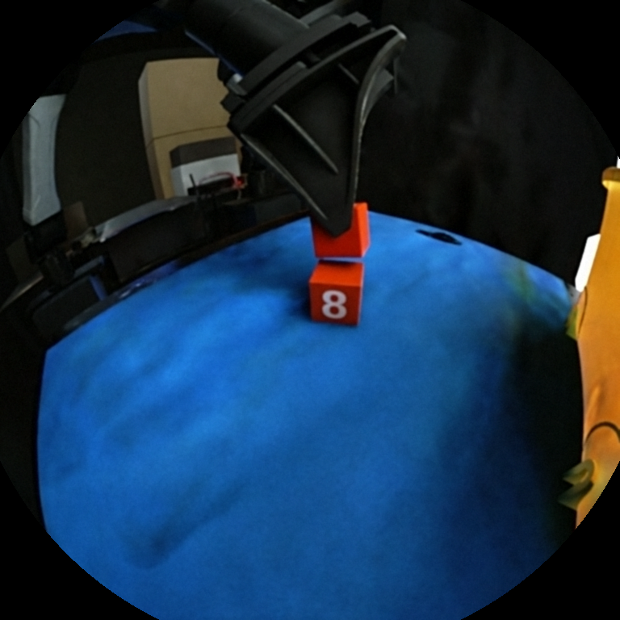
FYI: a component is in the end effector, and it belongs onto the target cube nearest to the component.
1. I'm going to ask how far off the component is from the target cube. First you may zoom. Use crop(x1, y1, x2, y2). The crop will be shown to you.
crop(290, 200, 400, 310)
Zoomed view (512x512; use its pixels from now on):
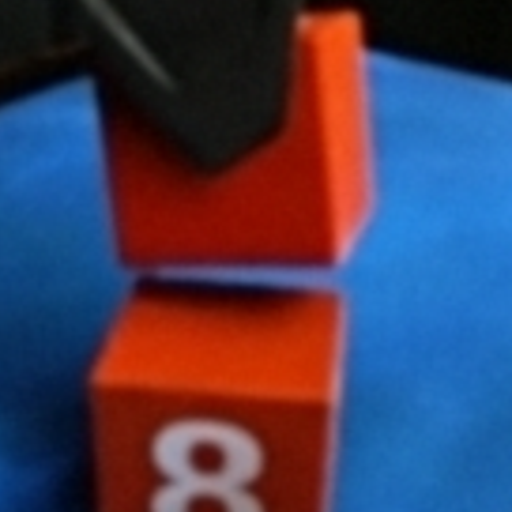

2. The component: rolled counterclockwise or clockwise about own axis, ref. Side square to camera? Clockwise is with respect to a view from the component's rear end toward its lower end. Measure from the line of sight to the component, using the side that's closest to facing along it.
clockwise
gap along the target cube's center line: 5 mm
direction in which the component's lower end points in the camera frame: [0.14, 0.86, 0.48]

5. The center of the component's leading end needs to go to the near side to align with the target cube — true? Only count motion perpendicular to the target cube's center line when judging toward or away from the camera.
yes

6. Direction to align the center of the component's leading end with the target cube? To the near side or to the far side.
near side

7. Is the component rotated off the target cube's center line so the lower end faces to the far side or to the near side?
near side

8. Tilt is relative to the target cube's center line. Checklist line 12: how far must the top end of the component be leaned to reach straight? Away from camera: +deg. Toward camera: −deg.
-8°

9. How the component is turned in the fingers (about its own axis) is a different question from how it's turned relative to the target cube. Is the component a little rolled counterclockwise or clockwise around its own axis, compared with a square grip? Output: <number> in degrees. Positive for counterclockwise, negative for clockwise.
-10
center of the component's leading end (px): (252, 238)
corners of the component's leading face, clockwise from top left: (116, 271), (183, 212), (373, 210), (338, 272)

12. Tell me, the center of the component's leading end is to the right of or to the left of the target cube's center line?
right

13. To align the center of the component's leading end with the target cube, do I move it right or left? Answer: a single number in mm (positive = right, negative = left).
-4
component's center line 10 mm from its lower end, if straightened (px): (252, 171)
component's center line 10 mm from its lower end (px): (245, 169)
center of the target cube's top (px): (225, 328)
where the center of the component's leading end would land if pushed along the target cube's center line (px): (252, 273)

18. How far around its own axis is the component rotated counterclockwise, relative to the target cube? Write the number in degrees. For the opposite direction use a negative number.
-7
